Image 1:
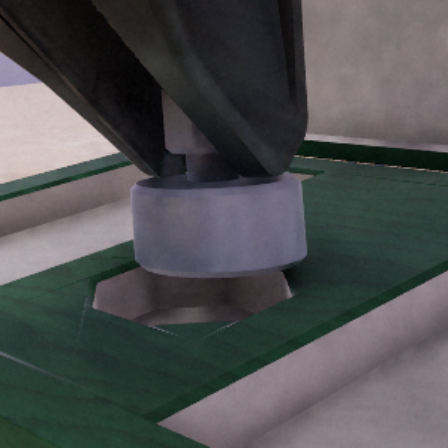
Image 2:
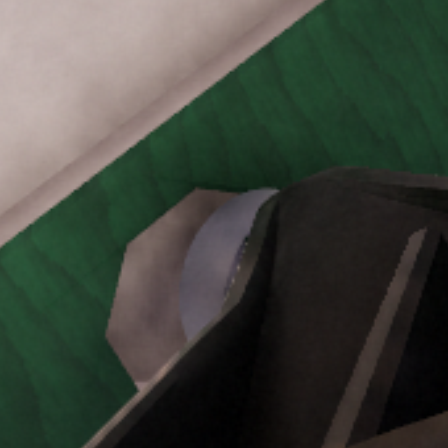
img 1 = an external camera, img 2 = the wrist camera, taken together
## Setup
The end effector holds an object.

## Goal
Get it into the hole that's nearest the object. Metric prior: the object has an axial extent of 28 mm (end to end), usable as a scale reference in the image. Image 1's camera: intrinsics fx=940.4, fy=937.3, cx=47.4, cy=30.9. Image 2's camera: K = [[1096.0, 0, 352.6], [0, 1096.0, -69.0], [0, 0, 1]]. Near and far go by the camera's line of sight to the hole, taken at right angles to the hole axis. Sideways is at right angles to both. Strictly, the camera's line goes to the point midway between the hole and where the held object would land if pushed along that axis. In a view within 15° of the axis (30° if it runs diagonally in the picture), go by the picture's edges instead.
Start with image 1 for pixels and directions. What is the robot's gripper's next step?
Tilt the object's back end 7° closer to the camera, pivoting on its leading end. Shift the object 5.0 mm left and 3.3 mm closer to the camera. Then slide it straight in.
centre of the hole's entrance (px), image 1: (189, 284)
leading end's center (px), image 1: (220, 261)
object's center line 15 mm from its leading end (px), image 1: (212, 163)
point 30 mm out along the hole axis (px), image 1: (170, 88)
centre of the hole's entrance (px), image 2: (212, 298)
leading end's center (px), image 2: (255, 282)
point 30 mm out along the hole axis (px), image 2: (340, 372)
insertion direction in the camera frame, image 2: [-0.60, -0.03, 0.80]
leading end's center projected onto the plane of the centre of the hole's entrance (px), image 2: (247, 277)
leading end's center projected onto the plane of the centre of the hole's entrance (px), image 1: (221, 275)
